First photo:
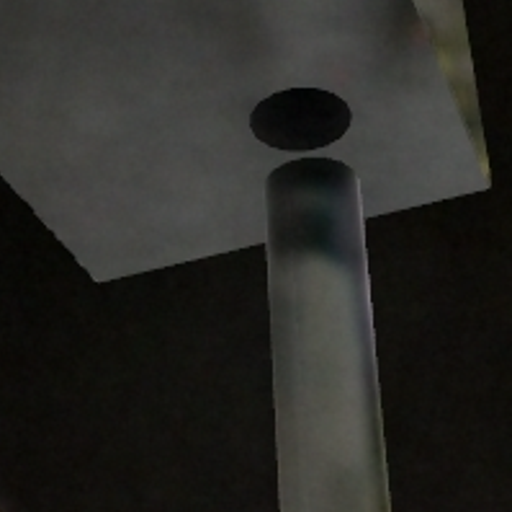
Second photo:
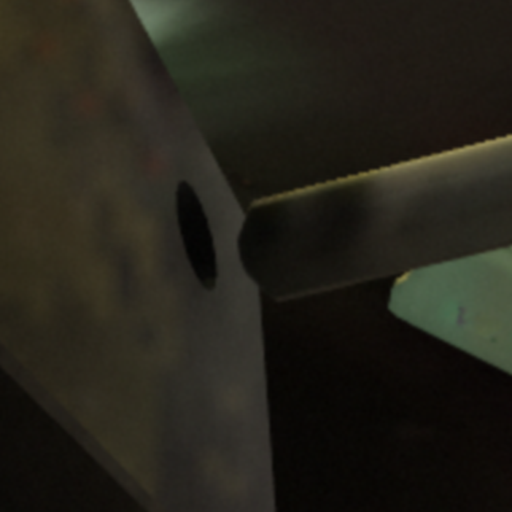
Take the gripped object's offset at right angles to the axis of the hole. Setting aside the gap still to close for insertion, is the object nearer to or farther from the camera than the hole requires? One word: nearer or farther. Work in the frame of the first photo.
farther
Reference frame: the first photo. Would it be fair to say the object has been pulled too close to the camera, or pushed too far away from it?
pushed
